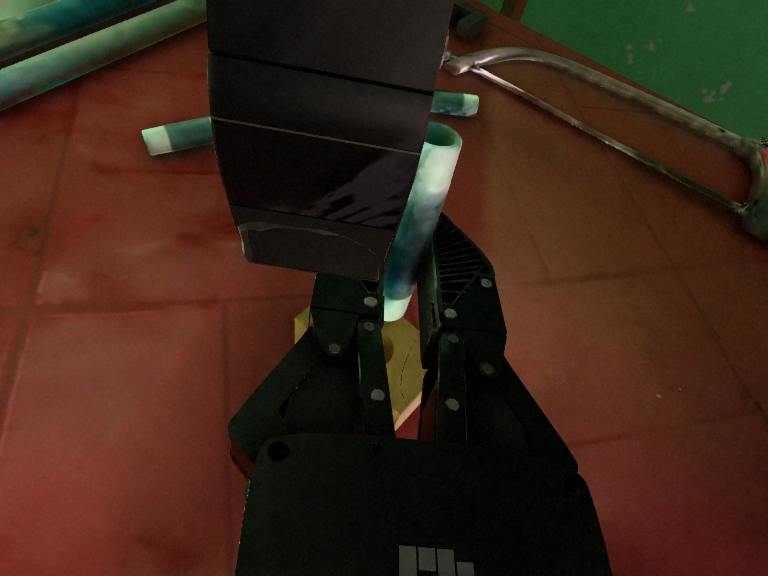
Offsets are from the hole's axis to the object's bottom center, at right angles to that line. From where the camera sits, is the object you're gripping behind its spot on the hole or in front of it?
Behind

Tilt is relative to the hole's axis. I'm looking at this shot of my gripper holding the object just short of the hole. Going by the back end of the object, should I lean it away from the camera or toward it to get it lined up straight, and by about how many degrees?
Toward the camera, 10°

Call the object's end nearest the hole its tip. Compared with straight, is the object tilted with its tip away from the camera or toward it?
It's tilted with its tip toward the camera.
